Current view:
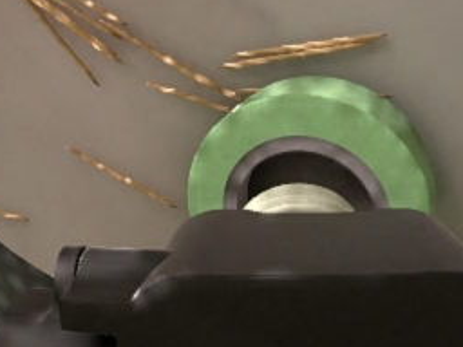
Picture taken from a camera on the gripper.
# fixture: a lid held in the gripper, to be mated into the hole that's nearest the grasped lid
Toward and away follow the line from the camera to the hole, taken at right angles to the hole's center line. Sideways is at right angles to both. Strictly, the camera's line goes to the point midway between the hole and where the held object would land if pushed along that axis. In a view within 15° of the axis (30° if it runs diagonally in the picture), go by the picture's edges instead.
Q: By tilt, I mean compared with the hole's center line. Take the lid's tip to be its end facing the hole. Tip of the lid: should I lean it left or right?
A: Right.
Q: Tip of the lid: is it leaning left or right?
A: Left.
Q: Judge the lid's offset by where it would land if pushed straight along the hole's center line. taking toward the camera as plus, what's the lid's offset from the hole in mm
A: -5 mm
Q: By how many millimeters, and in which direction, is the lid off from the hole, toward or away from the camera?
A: 5 mm away from the camera
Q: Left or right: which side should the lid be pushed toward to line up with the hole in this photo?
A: left
